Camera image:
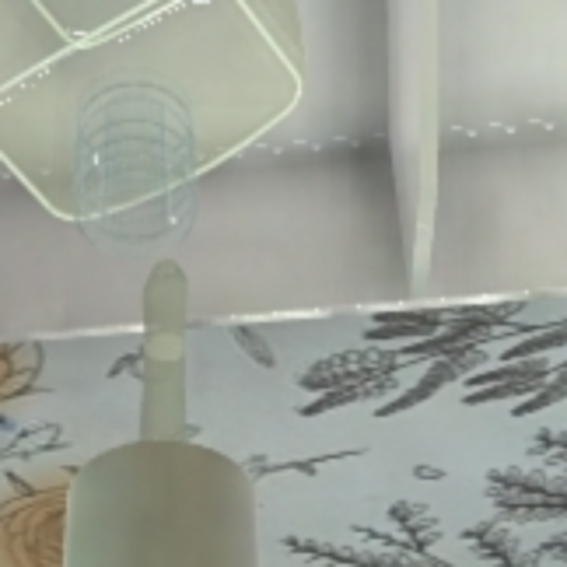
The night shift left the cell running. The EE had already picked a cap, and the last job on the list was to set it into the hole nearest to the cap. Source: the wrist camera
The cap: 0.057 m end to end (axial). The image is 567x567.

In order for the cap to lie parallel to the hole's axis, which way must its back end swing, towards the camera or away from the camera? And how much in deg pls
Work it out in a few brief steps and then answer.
If it were straight, the cap would be seen about 41° from end-on
It's seen about 44° from end-on
Its back end leans 44 - 41 = 3° away from the camera, so its leading end points towards the camera
Answer: towards, 3°
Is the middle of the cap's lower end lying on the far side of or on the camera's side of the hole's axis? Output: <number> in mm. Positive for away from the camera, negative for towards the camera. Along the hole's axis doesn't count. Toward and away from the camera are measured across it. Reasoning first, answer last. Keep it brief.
Leading end at (165, 267), hole at (135, 216)
Gap along the axis ≈ 4.0 mm
Pushed straight in, it lands at (164, 238)
Its miss has a component of 22.9 px away from the camera
Scale that way ≈ 8.34 px/mm
Offset = 22.9 / 8.34 = 2.7 mm
Answer: 2.7
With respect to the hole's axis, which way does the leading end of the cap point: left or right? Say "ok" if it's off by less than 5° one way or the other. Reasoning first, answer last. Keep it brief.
Leading end at (165, 267)
30 mm back along its center line: (161, 529)
If it were straight, that would be at (171, 517)
The difference has a component of 9.3 px left
At about 12.58 px/mm, that's 9.3 / 12.58 = 0.7 mm
Its back end leans asin(0.7 / 30) = 1° that way, so its leading end points right
Answer: ok
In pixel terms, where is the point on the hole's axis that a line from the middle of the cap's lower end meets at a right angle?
(135, 244)
